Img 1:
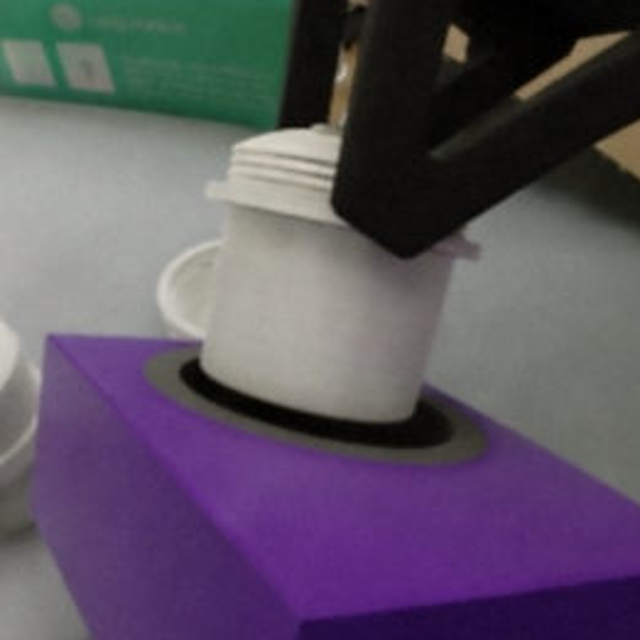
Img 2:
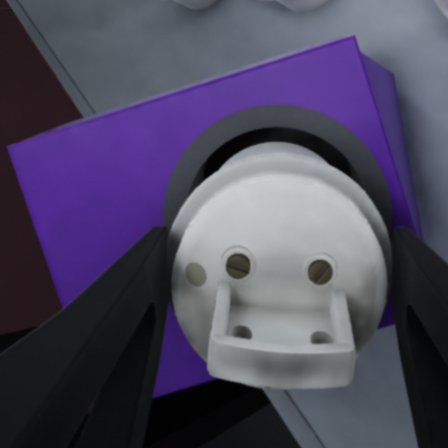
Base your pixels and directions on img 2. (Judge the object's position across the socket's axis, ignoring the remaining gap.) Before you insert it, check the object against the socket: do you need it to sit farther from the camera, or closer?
Farther
